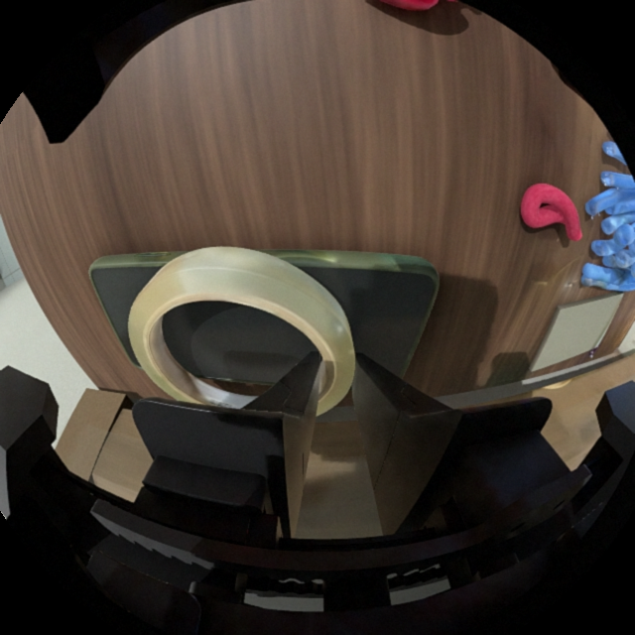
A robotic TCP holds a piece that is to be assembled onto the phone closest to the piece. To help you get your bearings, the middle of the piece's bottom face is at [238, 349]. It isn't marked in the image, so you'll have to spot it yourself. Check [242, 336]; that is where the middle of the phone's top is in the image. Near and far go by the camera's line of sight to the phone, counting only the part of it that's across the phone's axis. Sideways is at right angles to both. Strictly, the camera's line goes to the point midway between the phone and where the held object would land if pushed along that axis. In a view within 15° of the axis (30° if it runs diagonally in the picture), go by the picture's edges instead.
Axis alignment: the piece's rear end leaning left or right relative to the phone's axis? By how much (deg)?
1.1° right
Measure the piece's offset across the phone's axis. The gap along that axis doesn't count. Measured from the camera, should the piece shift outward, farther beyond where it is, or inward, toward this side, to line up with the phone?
Inward
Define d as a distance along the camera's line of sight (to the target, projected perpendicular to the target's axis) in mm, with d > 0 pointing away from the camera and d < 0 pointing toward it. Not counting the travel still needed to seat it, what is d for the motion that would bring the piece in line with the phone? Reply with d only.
-5.9
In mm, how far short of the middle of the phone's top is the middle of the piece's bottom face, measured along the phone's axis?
3.0 mm
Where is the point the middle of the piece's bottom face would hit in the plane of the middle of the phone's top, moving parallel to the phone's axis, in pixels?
[239, 344]
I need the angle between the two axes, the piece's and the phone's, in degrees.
1.3
